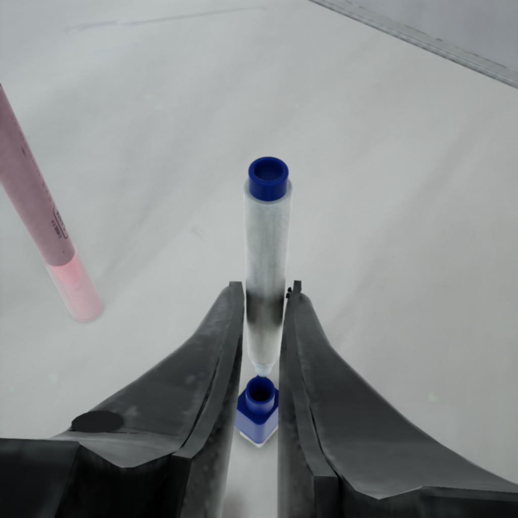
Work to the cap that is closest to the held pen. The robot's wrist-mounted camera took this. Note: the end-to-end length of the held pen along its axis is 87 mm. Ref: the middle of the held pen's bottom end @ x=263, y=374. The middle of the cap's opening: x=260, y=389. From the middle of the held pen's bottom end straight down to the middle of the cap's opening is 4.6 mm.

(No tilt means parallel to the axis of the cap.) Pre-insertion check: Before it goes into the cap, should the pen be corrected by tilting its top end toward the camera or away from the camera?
Its top end should be tilted 3.8° toward the camera.
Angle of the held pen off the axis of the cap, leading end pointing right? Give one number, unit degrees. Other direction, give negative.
0.3
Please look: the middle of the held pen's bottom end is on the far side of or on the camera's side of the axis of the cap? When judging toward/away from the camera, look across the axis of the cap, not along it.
Far side
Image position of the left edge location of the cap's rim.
x=248, y=389
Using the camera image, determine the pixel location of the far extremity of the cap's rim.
x=260, y=378
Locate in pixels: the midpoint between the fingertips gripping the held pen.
x=266, y=273
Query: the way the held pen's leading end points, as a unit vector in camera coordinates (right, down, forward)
[-0.01, 0.60, 0.80]
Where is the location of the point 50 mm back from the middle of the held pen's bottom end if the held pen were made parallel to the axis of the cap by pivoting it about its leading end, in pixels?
x=266, y=293
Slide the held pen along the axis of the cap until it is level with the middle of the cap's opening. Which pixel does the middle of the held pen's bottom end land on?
x=262, y=380
